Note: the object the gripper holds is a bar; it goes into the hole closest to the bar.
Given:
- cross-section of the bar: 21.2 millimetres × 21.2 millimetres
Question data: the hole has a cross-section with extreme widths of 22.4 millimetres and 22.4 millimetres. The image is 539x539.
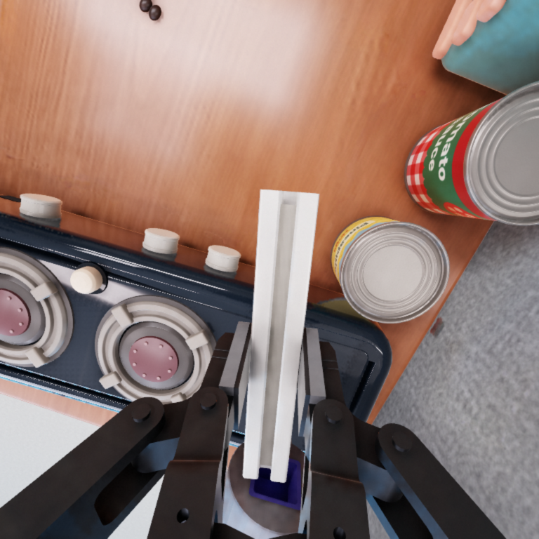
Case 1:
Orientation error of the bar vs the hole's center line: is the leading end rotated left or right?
right

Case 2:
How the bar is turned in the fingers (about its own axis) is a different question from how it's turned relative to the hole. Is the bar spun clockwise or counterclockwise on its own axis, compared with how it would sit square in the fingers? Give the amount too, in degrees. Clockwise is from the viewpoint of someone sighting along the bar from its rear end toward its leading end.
0°

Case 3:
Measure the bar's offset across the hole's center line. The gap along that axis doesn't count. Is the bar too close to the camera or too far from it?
Too close

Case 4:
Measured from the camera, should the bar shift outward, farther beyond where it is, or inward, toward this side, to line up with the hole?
Outward

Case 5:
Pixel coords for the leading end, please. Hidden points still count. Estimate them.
(265, 460)

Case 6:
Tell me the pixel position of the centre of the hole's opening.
(276, 476)

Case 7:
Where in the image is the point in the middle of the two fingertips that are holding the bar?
(275, 351)

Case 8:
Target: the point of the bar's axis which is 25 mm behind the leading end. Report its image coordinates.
(269, 420)

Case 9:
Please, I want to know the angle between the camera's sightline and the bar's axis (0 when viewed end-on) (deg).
41

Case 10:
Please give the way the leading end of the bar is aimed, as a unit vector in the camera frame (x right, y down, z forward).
[-0.07, 0.96, 0.27]

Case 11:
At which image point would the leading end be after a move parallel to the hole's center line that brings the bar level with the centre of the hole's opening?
(260, 475)

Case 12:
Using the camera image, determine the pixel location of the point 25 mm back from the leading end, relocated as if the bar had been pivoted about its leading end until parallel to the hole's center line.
(279, 421)

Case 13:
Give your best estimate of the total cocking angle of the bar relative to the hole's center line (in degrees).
11
